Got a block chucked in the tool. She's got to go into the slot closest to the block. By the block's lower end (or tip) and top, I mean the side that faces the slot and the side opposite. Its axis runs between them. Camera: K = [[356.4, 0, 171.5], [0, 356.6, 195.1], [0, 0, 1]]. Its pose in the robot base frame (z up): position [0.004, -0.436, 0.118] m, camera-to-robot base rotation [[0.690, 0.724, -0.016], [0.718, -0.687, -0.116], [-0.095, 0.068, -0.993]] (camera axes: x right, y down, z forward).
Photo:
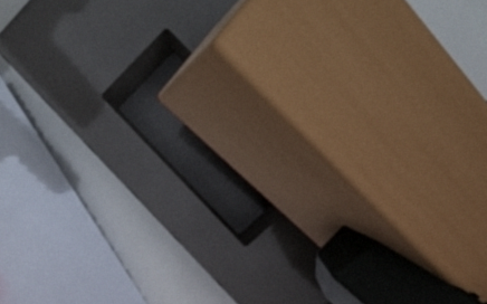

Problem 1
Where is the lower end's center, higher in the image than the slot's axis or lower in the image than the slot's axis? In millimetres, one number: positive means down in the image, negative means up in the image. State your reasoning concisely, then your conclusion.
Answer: Lower end at [277, 147], slot at [206, 138]
Gap along the axis ≈ 18.0 mm
Pushed straight in, it lands at [262, 152]
Its miss has a component of 14.6 px down in the image
Scale that way ≈ 4.33 px/mm
Offset = 14.6 / 4.33 = 3.4 mm
Answer: 3.4
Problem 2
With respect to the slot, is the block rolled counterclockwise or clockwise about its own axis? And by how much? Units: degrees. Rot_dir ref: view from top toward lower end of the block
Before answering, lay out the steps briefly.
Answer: Across its lower end, its midline runs from [249, 183] to [306, 112]
Matched to the slot, that would run from [245, 180] to [309, 115]
So it's rolled about 6° counterclockwise
Answer: 6° counterclockwise
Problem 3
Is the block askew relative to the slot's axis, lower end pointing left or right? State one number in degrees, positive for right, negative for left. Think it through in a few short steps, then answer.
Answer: Lower end at [277, 147]
20 mm back along its center line: [356, 143]
If it were straight, that would be at [309, 137]
The difference has a component of 49.5 px right
At about 8.23 px/mm, that's 49.5 / 8.23 = 6.0 mm
Its top leans asin(6.0 / 20) = 17° that way, so its lower end points left
Answer: -17
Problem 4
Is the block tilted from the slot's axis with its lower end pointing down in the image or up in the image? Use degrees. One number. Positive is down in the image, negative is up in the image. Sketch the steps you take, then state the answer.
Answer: Lower end at [277, 147]
20 mm back along its center line: [356, 143]
If it were straight, that would be at [309, 137]
The difference has a component of 5.7 px down in the image
At about 8.0 px/mm, that's 5.7 / 8.0 = 0.7 mm
Its top leans asin(0.7 / 20) = 2° that way, so its lower end points up in the image
Answer: -2
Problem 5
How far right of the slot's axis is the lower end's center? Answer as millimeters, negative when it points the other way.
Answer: 12.9
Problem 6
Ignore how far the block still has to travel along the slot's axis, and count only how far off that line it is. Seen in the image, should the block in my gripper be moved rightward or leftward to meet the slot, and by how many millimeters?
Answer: Leftward, 12.9 mm
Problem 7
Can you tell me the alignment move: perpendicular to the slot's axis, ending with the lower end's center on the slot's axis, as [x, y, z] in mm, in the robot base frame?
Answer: [-11.4, -6.9, 0.0]
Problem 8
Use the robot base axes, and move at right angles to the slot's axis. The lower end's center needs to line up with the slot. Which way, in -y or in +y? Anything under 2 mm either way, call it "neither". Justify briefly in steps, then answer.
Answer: Move right ≈ -12.9 mm, along [0.69, 0.72, 0.00]
Move down in the image ≈ -3.4 mm, along [0.72, -0.69, 0.00]
y: -12.9 × 0.72 + -3.4 × -0.69 = -6.9 mm
Answer: -y
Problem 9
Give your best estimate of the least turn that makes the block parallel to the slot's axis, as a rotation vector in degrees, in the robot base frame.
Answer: [11, -14, 0]
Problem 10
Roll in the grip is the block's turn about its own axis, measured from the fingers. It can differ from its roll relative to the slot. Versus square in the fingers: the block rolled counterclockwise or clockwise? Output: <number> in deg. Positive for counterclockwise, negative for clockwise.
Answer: 7
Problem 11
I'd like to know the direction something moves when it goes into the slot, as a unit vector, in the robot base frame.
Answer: [0.00, 0.00, -1.00]
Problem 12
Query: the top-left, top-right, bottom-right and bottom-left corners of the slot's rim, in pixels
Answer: [166, 26], [317, 183], [245, 248], [100, 95]
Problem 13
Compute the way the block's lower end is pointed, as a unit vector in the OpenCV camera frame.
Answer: [-0.21, -0.10, 0.97]
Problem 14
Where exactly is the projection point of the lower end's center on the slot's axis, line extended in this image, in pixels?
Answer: [206, 129]
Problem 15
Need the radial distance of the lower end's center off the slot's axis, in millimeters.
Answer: 13.3
